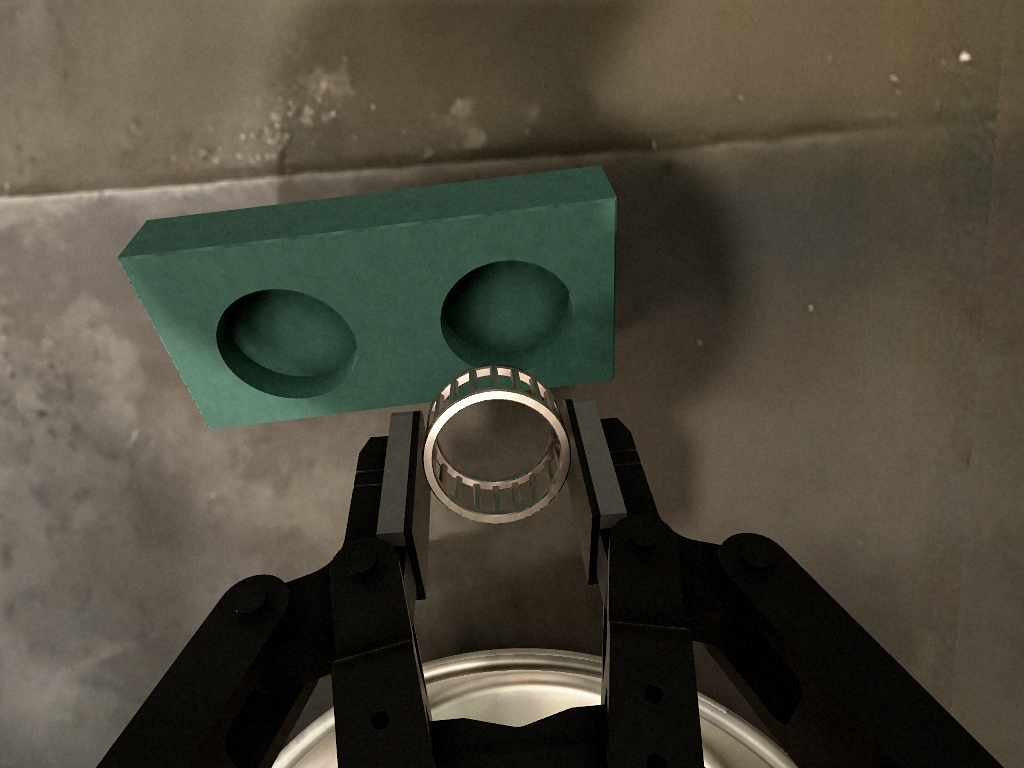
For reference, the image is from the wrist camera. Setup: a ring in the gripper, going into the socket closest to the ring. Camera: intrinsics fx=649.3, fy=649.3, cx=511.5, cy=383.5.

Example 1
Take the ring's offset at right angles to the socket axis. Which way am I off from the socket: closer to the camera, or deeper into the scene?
Deeper into the scene.
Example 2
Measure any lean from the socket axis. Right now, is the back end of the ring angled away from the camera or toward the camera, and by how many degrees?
Toward the camera, 19 degrees
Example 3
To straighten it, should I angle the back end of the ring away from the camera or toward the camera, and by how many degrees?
Away from the camera, 19 degrees
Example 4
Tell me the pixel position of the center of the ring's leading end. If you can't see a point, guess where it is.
[494, 427]
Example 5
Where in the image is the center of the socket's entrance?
[508, 320]
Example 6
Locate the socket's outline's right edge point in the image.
[574, 312]
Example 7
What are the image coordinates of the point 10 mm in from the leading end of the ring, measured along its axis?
[495, 444]
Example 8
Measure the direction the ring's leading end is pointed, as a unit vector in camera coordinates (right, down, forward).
[-0.06, -0.34, 0.94]
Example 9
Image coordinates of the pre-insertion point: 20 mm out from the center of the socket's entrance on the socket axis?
[514, 363]
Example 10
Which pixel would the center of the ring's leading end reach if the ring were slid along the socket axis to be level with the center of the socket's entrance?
[486, 342]
